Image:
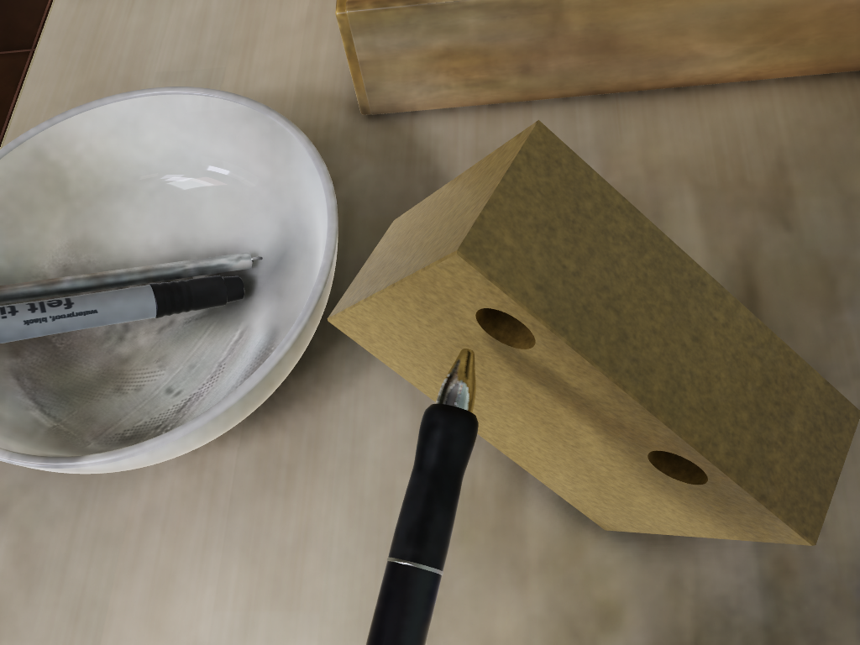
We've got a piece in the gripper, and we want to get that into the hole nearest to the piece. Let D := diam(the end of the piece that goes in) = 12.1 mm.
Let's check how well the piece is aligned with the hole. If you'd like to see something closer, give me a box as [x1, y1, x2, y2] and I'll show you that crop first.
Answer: [280, 280, 580, 580]
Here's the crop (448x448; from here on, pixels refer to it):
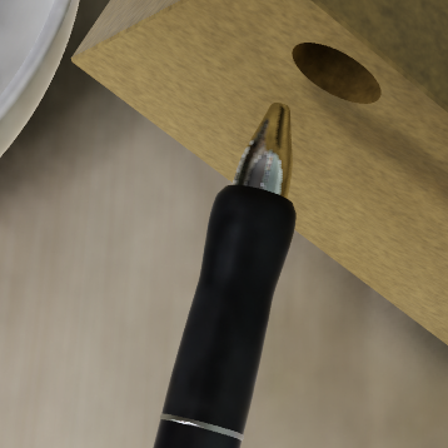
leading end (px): (280, 105)
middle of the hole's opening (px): (336, 73)
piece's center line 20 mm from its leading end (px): (248, 237)
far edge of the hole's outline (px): (325, 91)
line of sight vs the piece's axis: 72.5 degrees
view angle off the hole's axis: 65.0 degrees
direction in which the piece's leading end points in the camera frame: [0.24, -0.92, 0.32]
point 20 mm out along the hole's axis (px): (269, 190)
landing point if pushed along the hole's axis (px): (297, 77)
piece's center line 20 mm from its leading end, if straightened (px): (214, 219)
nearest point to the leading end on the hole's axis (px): (319, 103)

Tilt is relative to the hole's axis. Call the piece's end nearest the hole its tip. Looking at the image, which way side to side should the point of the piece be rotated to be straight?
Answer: Right

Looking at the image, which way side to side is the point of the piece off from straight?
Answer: Left

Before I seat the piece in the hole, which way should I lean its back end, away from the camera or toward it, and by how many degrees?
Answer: Toward the camera, by 4.6 degrees.

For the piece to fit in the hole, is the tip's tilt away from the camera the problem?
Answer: No

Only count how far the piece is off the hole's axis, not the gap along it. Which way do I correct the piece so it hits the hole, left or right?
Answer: right

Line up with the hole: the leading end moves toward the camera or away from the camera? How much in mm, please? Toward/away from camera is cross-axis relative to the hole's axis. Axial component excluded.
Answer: 7.8 mm toward
